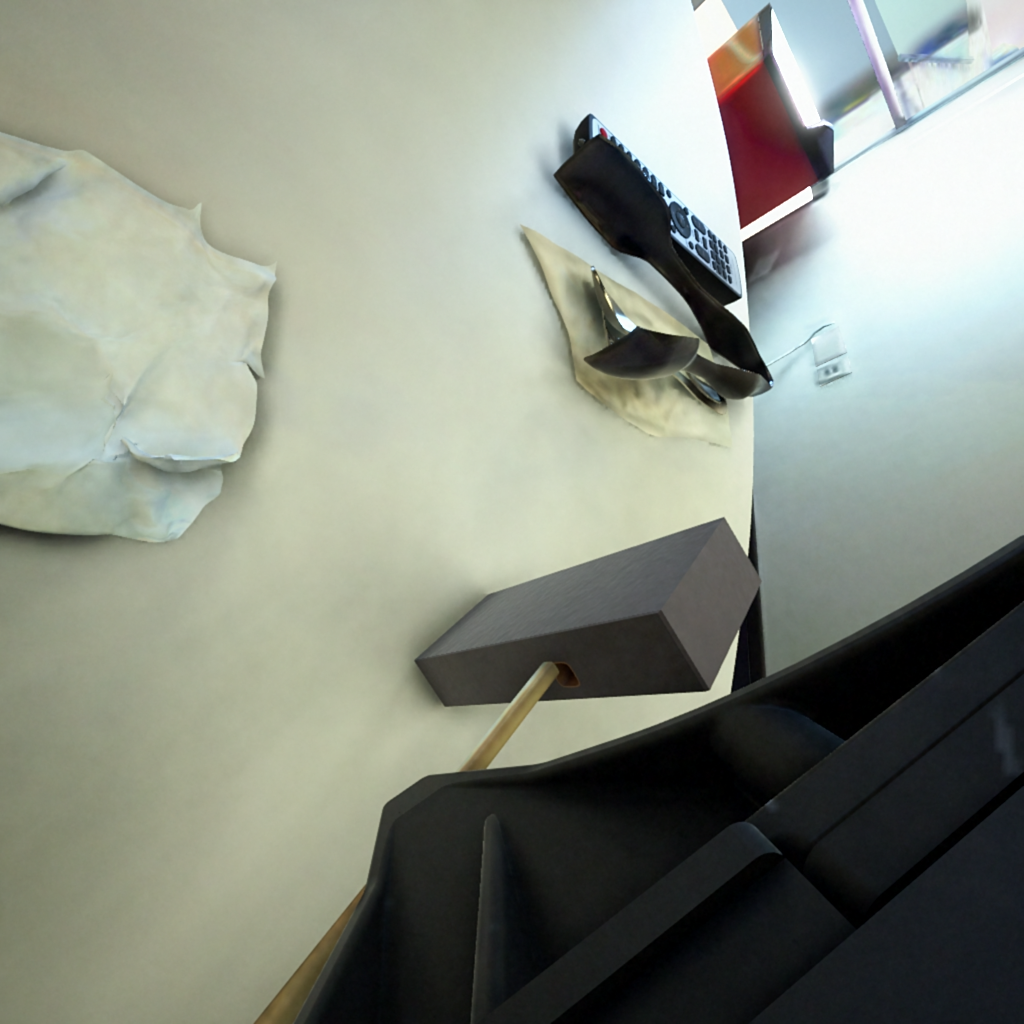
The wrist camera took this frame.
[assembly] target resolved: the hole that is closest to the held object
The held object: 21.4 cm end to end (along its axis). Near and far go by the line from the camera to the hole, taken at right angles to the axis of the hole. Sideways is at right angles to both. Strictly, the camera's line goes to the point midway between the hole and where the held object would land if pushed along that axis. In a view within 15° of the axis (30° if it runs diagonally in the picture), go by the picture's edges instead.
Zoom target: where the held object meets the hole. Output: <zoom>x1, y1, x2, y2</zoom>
<zoom>480, 620, 590, 730</zoom>
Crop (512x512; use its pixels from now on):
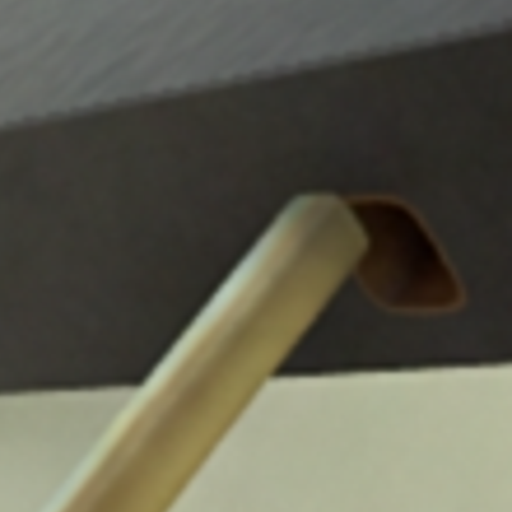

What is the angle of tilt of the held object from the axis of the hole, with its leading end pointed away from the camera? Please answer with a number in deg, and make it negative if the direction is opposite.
-3

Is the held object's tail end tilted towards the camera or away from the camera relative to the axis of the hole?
Away

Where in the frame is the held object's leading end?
(332, 220)

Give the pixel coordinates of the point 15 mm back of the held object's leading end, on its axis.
(182, 412)

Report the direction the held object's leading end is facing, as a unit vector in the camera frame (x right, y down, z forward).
[0.59, -0.49, 0.64]

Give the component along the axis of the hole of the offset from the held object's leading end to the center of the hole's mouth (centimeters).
0.1 cm

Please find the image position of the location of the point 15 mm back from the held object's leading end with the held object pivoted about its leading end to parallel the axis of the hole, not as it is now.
(182, 401)

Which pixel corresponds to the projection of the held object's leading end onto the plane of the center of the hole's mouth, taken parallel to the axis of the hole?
(339, 212)
